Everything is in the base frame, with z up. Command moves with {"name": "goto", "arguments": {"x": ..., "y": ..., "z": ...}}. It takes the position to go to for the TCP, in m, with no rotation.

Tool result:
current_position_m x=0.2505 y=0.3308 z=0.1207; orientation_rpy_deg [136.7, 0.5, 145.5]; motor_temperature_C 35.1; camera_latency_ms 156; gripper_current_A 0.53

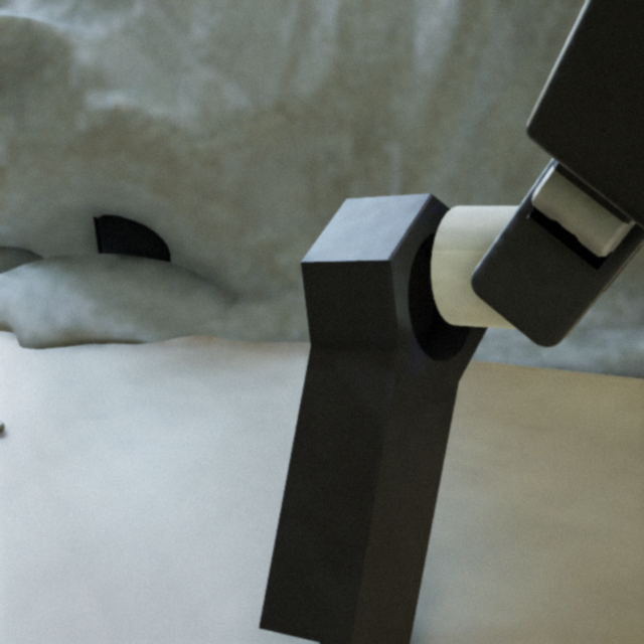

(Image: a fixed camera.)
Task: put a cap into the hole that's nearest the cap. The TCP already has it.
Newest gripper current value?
0.53 A

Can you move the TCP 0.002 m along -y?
{"name": "goto", "arguments": {"x": 0.2505, "y": 0.3288, "z": 0.1207}}
